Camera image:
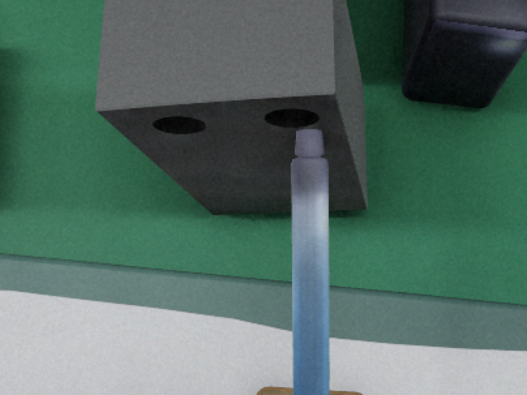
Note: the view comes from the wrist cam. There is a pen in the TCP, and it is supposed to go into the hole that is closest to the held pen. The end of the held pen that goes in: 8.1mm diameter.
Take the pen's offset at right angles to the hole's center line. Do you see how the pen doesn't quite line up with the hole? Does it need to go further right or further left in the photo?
It needs to go further left.
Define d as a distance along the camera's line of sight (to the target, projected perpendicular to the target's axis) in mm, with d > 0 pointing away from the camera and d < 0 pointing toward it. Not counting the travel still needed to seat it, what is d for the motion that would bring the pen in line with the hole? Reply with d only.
4
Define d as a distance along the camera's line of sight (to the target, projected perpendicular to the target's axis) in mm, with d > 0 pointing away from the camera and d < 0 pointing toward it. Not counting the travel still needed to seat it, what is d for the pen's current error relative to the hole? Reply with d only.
-4
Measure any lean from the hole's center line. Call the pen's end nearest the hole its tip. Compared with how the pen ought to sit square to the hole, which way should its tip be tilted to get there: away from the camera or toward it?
Away from the camera
